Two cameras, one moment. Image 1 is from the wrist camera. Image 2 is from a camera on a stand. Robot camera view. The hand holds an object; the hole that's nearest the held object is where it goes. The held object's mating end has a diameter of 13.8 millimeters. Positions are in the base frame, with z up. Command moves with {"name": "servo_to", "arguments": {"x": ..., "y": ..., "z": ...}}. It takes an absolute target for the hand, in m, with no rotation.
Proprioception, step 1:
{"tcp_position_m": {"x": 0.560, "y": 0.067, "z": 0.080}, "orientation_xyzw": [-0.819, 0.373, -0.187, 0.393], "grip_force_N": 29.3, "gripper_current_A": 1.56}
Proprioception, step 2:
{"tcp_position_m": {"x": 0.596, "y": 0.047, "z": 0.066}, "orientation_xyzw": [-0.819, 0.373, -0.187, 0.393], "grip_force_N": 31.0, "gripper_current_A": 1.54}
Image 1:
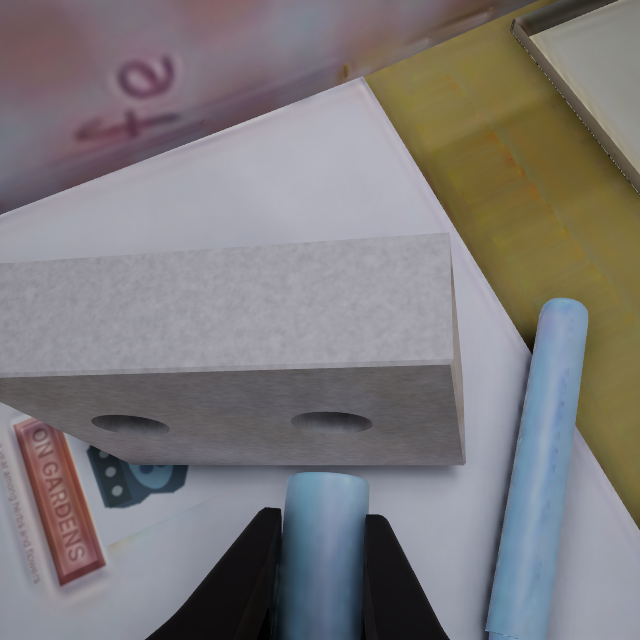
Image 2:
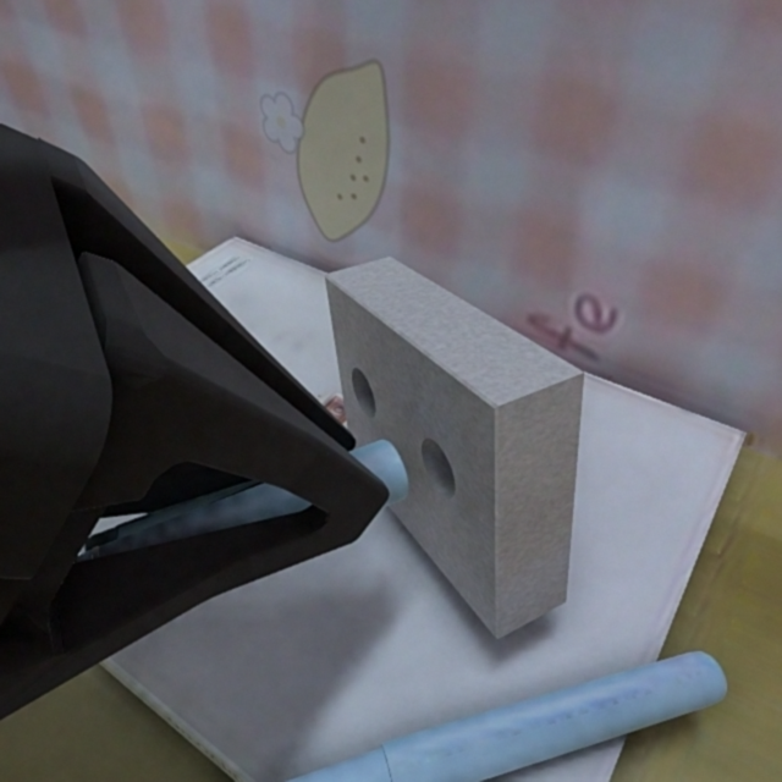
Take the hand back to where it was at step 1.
{"name": "servo_to", "arguments": {"x": 0.560, "y": 0.067, "z": 0.080}}
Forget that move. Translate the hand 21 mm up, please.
{"name": "servo_to", "arguments": {"x": 0.596, "y": 0.047, "z": 0.087}}
